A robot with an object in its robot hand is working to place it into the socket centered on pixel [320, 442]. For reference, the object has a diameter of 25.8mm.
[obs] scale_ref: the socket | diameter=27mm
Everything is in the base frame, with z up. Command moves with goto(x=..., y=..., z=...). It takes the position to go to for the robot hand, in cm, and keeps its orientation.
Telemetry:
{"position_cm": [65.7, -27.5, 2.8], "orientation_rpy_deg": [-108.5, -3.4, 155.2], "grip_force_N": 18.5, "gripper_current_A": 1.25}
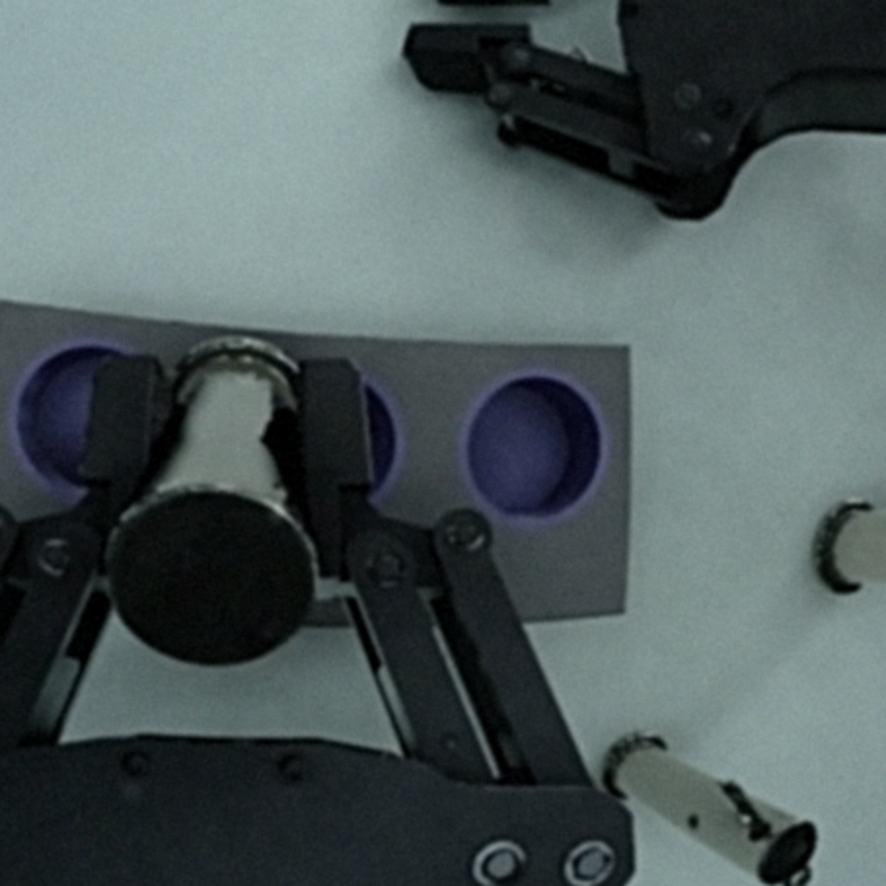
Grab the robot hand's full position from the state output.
[65.7, -27.5, 2.8]
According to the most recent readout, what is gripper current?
1.25 A
